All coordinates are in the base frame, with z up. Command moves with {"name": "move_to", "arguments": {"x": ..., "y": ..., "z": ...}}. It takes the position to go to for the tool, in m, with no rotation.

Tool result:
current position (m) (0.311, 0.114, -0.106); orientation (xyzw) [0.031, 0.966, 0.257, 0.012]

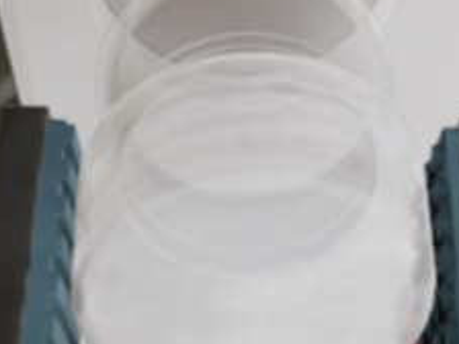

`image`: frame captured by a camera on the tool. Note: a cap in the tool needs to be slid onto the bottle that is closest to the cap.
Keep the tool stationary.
{"name": "move_to", "arguments": {"x": 0.311, "y": 0.114, "z": -0.106}}
